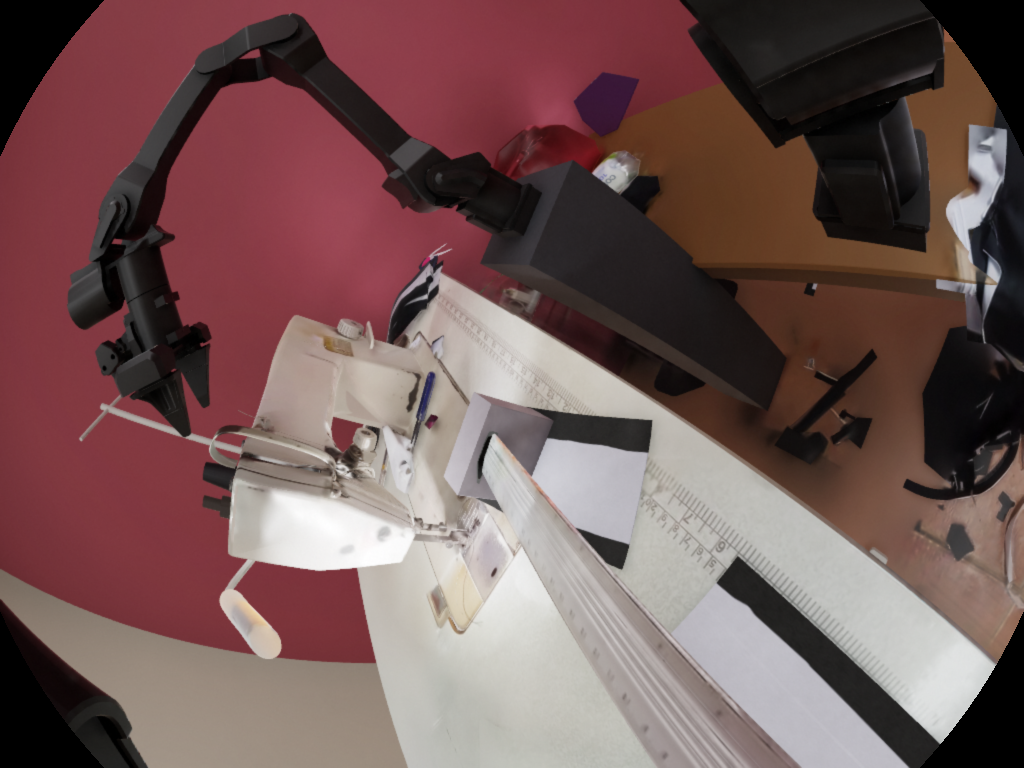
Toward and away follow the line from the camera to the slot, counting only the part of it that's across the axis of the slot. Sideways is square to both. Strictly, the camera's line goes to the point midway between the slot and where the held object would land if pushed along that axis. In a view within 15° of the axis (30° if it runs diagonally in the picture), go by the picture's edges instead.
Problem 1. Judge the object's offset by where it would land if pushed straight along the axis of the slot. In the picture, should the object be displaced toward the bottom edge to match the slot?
Yes
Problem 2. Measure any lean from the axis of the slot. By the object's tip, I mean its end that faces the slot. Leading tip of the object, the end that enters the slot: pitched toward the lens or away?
Away
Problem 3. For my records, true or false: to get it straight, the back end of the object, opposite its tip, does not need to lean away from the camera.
False
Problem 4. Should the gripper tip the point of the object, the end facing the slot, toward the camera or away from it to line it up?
Toward the camera
